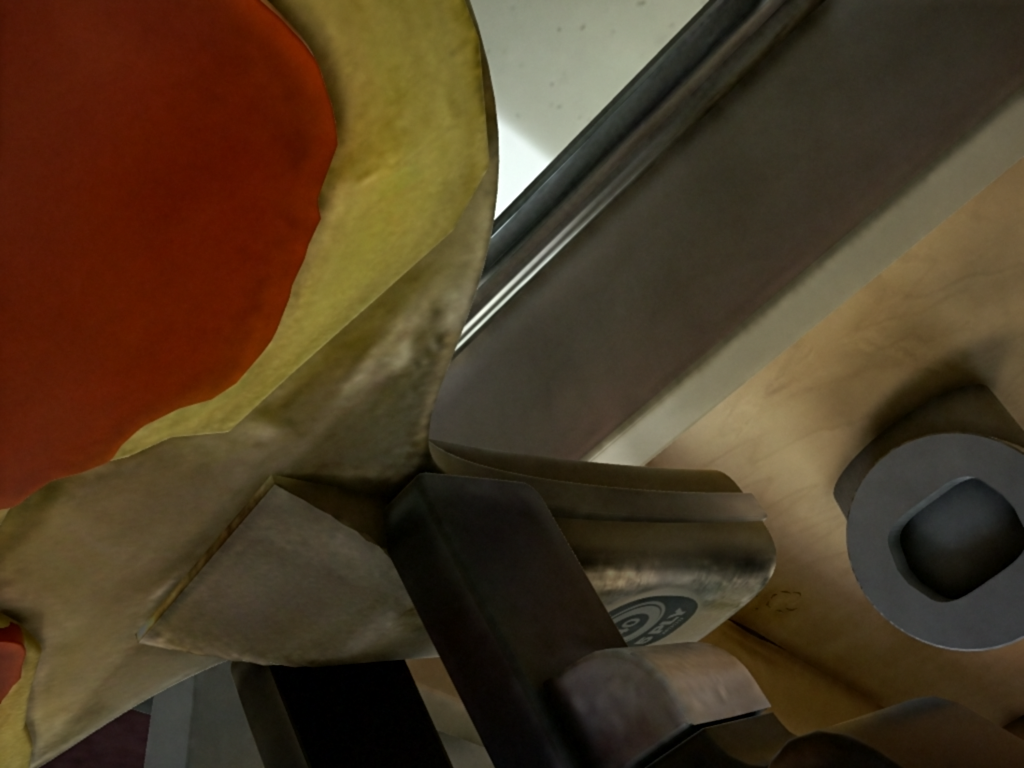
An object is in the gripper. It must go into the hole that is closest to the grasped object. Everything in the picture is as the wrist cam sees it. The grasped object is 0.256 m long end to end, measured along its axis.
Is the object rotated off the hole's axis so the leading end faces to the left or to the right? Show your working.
Leading end at [692, 561]
50 mm back along its center line: [517, 549]
If it were straight, that would be at [535, 576]
The difference has a component of 18.6 px to the left
At about 5.75 px/mm, that's 18.6 / 5.75 = 3.2 mm
Its tail end leans asin(3.2 / 50) = 4° that way, so its leading end points to the right
Answer: right
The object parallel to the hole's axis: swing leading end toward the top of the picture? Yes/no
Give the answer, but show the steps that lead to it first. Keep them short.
Leading end at [692, 561]
50 mm back along its center line: [517, 549]
If it were straight, that would be at [535, 576]
The difference has a component of 26.7 px toward the top of the picture
At about 7.13 px/mm, that's 26.7 / 7.13 = 3.7 mm
Its tail end leans asin(3.7 / 50) = 4° that way, so its leading end points toward the bottom of the picture
Answer: yes
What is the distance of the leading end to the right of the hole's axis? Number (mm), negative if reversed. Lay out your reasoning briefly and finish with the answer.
Leading end at [692, 561], hole at [954, 539]
Gap along the axis ≈ 150.4 mm
Pushed straight in, it lands at [913, 539]
Its miss has a component of 40.6 px to the left
Scale that way ≈ 3.54 px/mm
Offset = 40.6 / 3.54 = 11.5 mm
Answer: -11.5
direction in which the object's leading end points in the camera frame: [0.64, 0.17, 0.75]
